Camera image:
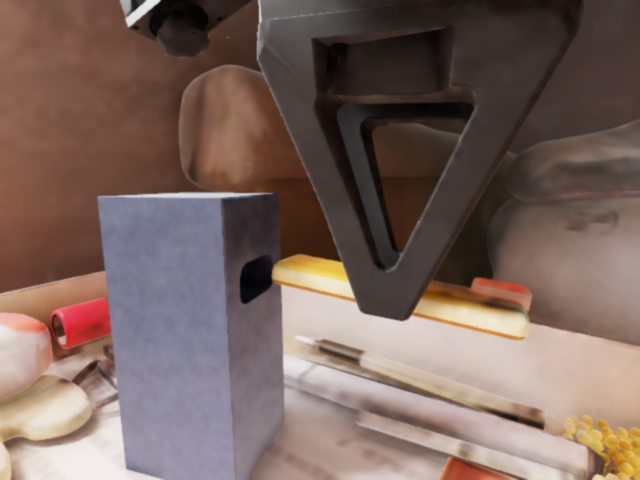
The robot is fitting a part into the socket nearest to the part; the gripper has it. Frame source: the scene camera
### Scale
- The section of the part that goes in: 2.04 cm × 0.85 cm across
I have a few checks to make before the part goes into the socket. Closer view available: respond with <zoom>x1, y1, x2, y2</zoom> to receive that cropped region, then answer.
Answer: <zoom>140, 100, 480, 440</zoom>
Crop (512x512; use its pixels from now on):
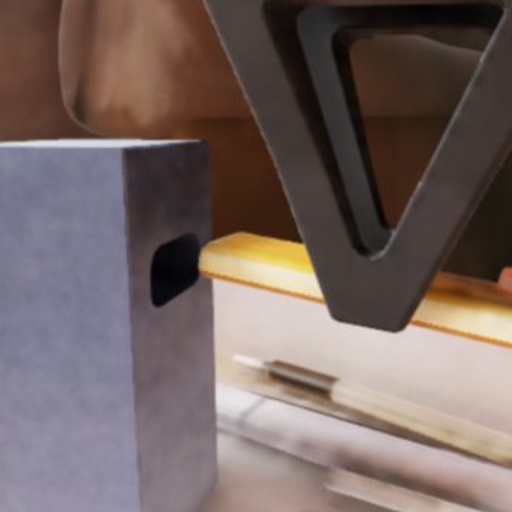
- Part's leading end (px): x=215, y=251
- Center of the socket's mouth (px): x=177, y=266
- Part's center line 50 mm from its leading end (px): x=432, y=297
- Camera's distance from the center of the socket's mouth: 13.1 cm
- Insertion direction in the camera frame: [-0.96, -0.04, 0.28]
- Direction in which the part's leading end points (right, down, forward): [-0.93, -0.16, 0.34]
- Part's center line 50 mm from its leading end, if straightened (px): x=436, y=266
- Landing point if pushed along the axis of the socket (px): x=183, y=249
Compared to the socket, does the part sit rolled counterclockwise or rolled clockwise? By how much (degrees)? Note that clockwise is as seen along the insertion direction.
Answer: Clockwise, 2°
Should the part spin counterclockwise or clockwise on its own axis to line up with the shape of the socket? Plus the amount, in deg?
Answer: Counterclockwise, 2°
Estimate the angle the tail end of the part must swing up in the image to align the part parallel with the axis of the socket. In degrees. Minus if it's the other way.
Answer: 7
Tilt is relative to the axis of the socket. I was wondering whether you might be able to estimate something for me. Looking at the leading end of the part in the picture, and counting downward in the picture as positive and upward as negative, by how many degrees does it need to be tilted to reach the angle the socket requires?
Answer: +7°
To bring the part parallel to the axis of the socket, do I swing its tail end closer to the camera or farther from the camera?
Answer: Farther
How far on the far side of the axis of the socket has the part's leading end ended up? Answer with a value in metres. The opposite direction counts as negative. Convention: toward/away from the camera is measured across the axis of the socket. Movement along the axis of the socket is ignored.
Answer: 0.002
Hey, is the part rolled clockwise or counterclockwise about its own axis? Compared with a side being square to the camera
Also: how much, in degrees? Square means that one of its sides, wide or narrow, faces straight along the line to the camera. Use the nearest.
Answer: Counterclockwise, 16°
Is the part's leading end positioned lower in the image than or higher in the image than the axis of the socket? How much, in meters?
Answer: Higher, 0.004 m
